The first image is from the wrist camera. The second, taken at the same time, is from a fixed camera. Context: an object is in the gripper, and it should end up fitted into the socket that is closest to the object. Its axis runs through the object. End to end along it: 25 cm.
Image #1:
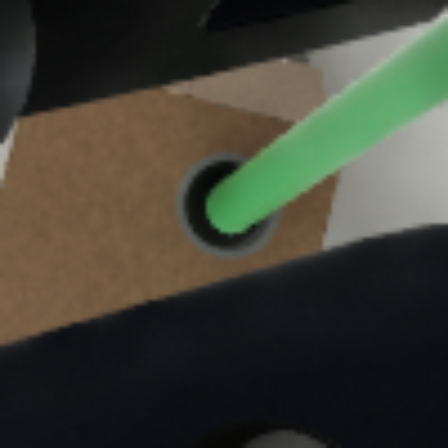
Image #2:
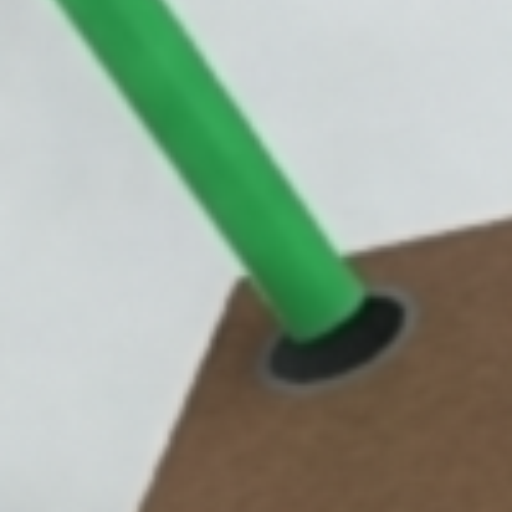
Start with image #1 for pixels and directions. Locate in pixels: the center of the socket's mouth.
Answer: (228, 205)

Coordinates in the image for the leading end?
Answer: (230, 208)

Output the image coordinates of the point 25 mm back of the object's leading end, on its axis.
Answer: (278, 177)

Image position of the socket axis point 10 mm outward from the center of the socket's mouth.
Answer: (235, 208)

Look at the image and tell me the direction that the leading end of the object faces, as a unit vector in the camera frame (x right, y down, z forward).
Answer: [-0.28, 0.22, 0.93]

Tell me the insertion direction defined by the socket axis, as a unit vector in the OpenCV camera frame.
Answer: [-0.12, 0.01, 0.99]

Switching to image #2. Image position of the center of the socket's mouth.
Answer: (336, 338)

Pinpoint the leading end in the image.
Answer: (329, 315)

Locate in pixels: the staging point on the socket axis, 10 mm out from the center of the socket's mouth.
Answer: (297, 250)

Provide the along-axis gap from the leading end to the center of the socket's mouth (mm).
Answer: 2.5

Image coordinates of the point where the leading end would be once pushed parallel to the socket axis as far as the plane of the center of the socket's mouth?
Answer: (338, 337)

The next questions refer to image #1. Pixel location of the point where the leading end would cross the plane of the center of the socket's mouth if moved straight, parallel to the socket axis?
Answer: (229, 207)

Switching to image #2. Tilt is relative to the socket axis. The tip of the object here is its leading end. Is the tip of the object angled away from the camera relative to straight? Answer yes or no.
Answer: no

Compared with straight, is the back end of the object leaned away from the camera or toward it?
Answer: Away from the camera

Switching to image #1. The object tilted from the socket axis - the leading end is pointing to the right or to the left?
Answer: Left

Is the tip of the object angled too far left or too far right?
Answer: Too far left
